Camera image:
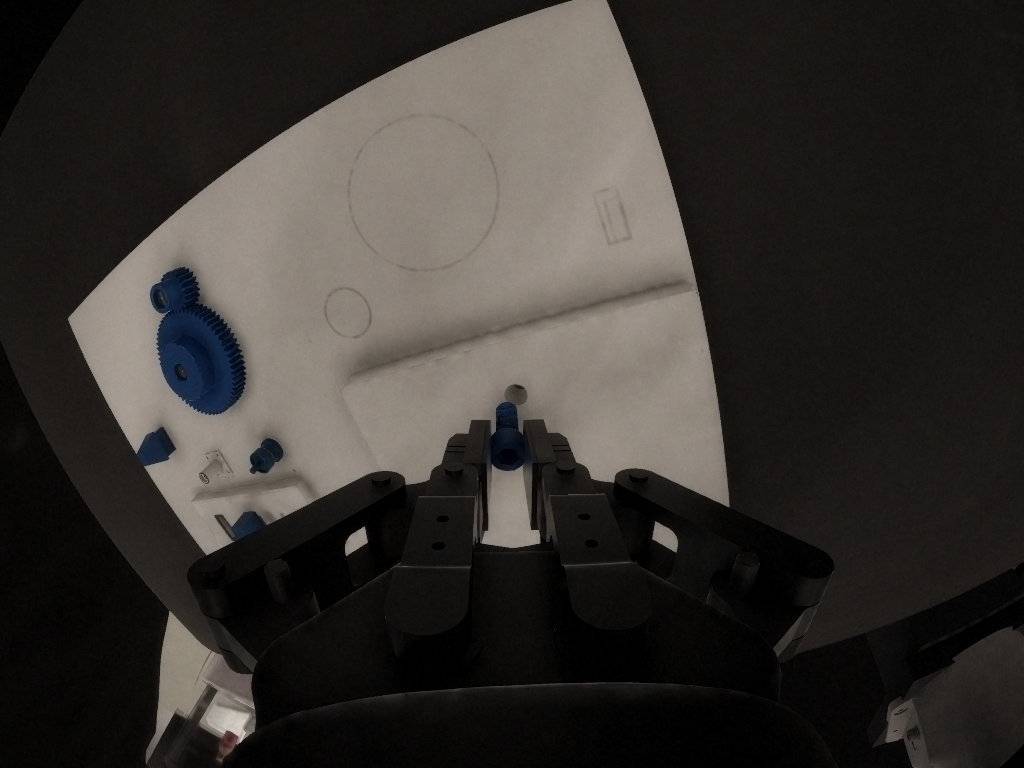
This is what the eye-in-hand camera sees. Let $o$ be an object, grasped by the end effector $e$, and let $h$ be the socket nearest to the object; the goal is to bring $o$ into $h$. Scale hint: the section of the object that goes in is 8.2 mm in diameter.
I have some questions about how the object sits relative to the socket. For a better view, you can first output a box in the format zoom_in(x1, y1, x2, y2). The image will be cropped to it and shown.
zoom_in(460, 360, 570, 470)
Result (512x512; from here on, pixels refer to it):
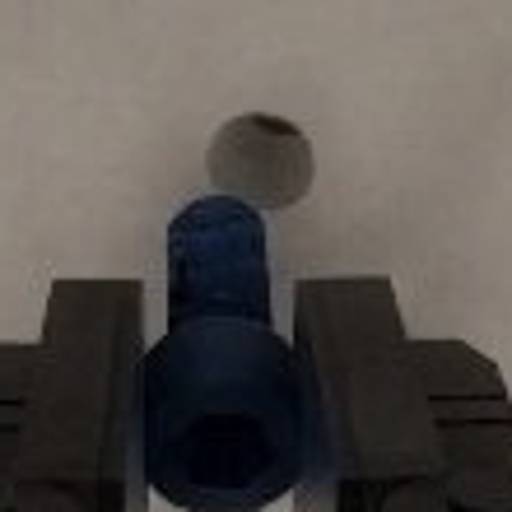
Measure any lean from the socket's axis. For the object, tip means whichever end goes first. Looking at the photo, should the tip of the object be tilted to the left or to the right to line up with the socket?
To the right.
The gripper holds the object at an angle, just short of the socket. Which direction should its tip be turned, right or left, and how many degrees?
Right, 11 degrees
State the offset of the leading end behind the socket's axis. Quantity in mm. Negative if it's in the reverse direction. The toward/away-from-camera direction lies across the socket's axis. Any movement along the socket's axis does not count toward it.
5
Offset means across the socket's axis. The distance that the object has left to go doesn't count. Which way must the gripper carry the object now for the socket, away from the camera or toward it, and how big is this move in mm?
Toward the camera, 5 mm.
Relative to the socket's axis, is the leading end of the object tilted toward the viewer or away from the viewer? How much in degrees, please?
0 deg
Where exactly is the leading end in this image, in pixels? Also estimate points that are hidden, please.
(216, 233)
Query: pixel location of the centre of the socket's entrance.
(260, 163)
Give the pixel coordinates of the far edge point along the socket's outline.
(245, 208)
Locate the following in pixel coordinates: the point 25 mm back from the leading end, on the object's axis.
(221, 421)
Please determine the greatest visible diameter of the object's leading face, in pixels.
99 px
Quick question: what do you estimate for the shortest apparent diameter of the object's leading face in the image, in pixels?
81 px
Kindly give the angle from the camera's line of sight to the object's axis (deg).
33 deg
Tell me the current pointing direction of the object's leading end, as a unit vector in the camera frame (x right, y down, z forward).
[-0.02, -0.50, 0.87]
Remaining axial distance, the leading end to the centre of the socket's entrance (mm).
4 mm
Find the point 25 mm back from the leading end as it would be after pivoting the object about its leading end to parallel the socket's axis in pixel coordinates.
(157, 402)
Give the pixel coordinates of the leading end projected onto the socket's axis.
(252, 187)
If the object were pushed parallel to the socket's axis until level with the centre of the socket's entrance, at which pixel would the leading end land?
(224, 209)
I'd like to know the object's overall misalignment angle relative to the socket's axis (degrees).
11 deg
